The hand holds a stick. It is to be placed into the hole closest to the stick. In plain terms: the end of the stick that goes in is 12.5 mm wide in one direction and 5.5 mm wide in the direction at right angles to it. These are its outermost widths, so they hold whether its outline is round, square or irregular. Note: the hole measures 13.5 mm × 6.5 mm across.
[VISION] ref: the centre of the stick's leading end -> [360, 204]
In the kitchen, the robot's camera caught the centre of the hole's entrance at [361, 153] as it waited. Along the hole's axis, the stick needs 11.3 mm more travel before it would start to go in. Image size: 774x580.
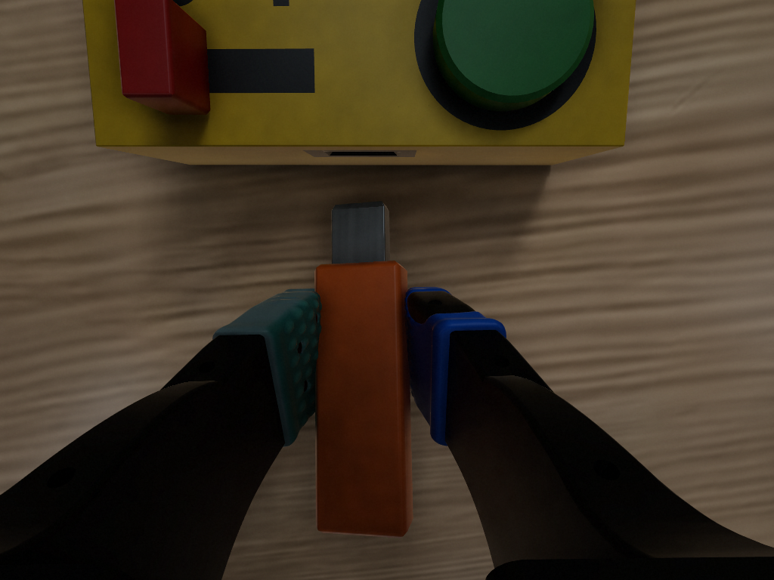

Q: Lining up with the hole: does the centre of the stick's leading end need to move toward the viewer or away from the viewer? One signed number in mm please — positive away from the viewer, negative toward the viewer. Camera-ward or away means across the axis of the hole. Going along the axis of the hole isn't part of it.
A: -1.6

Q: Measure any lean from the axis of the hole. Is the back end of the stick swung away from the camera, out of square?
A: No

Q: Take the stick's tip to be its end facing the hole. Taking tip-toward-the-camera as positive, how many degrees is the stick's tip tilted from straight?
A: -15 degrees

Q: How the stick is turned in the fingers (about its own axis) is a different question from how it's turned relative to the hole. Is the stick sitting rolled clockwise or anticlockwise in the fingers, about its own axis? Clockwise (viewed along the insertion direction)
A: Anticlockwise

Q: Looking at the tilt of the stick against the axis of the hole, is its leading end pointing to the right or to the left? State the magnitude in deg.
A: 0°

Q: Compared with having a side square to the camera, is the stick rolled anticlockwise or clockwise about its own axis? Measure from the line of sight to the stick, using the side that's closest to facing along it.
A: Anticlockwise

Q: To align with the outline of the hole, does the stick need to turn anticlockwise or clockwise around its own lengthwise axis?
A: Clockwise
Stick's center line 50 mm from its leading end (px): [363, 425]
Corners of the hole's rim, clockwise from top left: [326, 151], [394, 151], [394, 155], [331, 155]
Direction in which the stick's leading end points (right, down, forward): [-0.02, -1.00, 0.10]
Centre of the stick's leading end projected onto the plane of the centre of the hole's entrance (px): [360, 154]
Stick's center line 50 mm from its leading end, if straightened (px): [361, 409]
